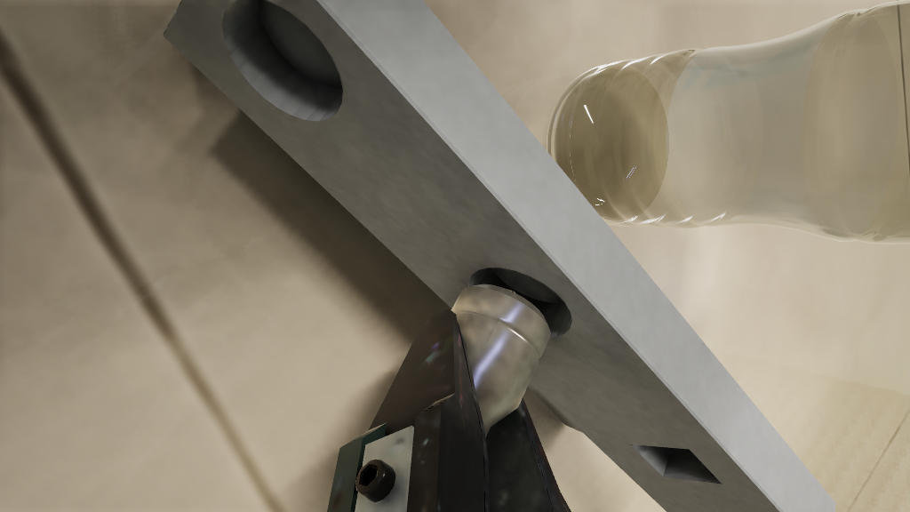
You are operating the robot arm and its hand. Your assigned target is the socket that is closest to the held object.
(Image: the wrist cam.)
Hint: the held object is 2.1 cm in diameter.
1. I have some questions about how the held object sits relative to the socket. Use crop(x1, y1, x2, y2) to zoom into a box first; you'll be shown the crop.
crop(410, 210, 610, 410)
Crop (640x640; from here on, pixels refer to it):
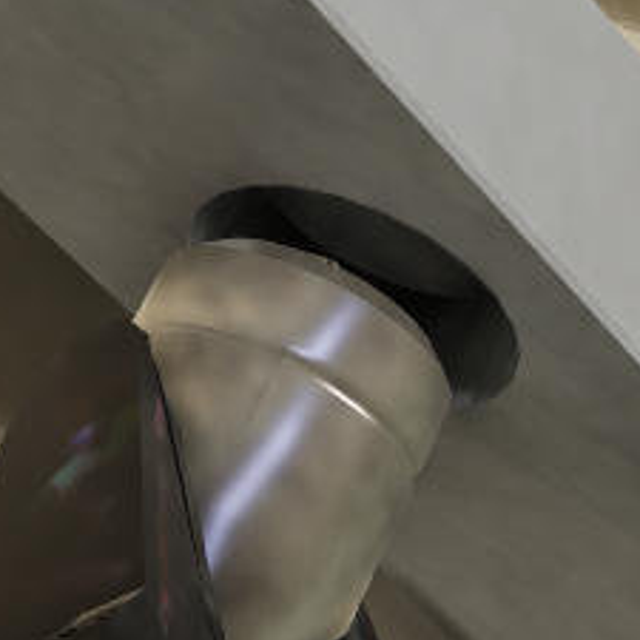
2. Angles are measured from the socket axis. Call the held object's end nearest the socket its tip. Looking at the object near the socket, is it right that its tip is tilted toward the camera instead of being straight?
Yes
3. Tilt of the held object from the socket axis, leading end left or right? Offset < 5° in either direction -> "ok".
ok
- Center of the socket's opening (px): [348, 302]
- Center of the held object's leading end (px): [316, 312]
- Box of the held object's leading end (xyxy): [181, 224, 456, 395]
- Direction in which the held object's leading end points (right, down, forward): [0.45, -0.79, 0.41]
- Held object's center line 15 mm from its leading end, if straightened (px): [225, 499]
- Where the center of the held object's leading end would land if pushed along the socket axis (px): [325, 293]
